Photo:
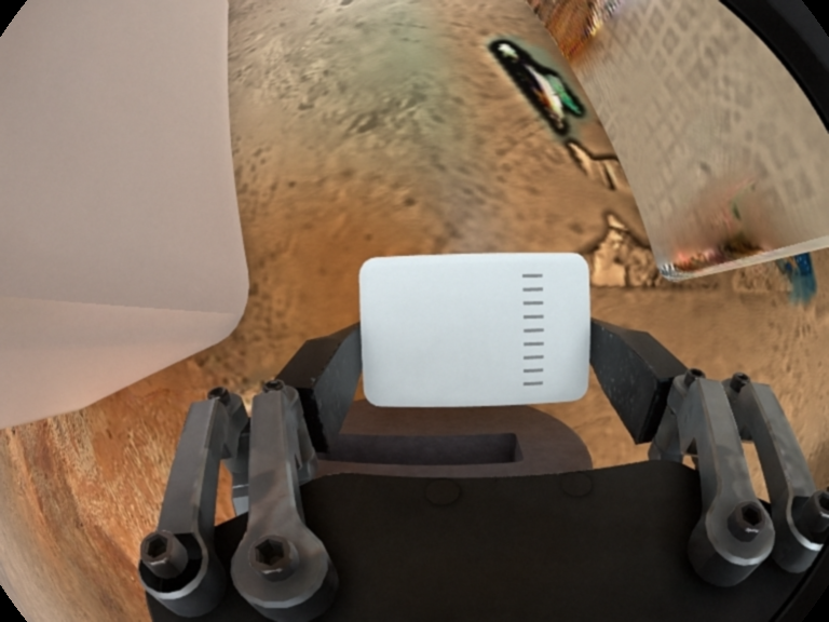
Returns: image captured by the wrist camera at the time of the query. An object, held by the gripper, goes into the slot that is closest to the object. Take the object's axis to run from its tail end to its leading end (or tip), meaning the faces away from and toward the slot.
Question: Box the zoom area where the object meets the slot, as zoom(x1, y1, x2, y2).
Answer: zoom(280, 100, 790, 610)
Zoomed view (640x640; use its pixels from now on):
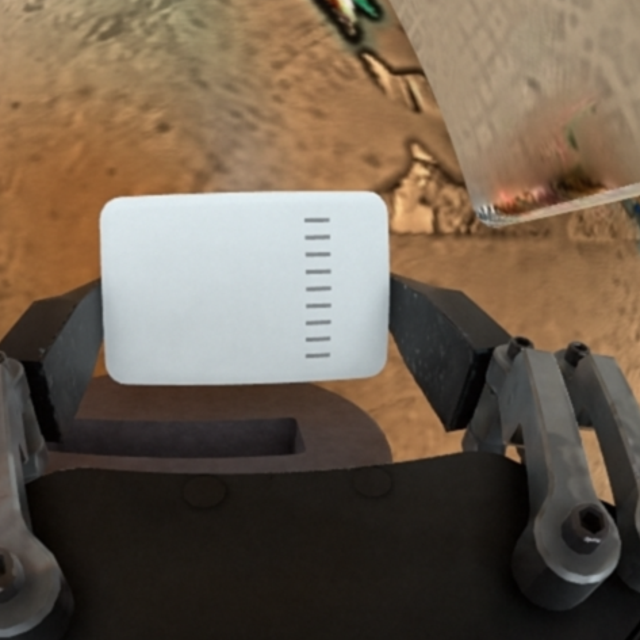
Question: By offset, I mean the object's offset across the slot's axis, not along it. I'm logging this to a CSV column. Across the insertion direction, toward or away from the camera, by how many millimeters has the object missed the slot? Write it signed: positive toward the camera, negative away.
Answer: -3.3
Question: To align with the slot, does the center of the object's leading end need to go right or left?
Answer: left
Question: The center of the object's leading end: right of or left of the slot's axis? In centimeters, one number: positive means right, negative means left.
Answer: 2.47
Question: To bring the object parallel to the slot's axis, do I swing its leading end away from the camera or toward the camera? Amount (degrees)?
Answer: 4° away
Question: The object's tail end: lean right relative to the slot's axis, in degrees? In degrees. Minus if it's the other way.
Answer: 1
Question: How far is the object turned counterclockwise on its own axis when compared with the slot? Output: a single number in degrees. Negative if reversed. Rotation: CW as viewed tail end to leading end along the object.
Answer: 1
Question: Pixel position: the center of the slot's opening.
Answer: [166, 438]
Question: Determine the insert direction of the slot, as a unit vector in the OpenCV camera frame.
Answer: [0.06, 0.99, 0.10]
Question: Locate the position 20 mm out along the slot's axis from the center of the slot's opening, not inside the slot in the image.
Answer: [161, 377]
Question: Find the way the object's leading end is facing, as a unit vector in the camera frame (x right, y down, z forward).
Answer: [0.03, 1.00, 0.03]
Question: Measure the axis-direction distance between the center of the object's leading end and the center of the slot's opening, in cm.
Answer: 1.82
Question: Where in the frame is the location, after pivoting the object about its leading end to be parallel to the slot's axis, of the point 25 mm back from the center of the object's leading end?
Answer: [245, 291]
